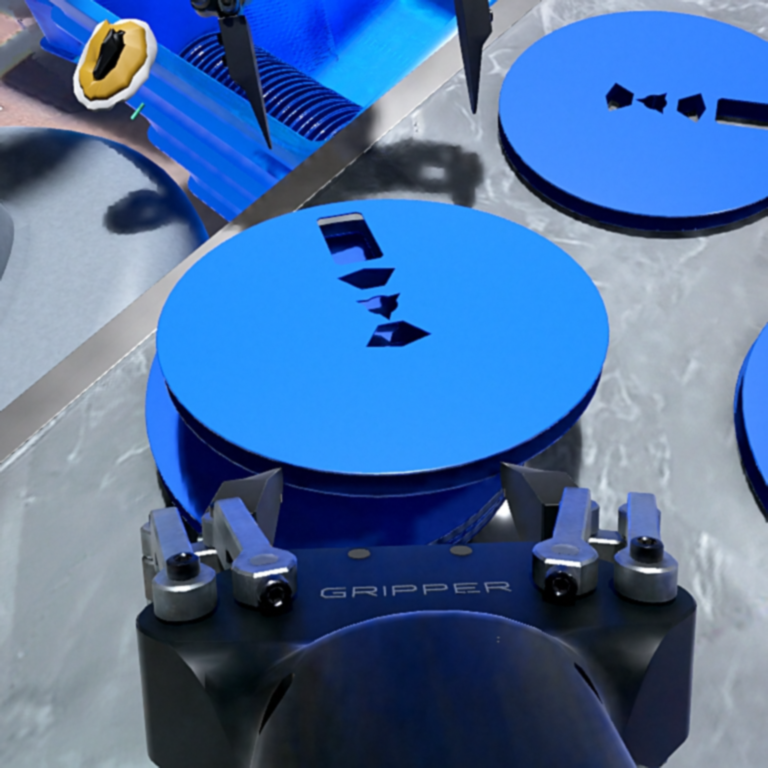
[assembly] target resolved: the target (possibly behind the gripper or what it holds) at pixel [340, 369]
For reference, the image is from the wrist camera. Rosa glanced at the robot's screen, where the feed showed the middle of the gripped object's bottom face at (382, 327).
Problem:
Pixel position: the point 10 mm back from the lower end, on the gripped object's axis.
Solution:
(381, 307)

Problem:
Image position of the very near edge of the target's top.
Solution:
(376, 562)

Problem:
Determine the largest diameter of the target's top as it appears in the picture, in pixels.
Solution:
402 px

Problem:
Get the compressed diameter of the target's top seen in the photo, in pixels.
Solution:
339 px

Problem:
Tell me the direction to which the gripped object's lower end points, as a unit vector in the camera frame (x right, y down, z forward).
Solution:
[0.02, 0.74, 0.67]

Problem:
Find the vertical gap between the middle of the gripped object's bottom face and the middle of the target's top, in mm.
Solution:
27.8 mm

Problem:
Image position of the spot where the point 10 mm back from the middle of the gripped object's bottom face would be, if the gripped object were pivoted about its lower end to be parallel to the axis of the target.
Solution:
(380, 313)

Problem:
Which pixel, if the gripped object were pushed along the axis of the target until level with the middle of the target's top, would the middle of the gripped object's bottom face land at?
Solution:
(387, 363)

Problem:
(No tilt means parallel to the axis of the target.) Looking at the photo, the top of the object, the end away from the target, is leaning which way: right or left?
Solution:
right

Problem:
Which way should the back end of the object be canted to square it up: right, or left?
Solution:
It should be canted left.

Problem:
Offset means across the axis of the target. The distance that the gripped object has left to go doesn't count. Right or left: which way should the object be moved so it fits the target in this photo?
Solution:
left

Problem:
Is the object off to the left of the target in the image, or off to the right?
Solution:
It's off to the right.

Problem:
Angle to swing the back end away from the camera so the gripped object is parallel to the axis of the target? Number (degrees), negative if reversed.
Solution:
-16

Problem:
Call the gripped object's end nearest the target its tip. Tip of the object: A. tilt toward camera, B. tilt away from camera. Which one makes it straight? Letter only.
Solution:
B
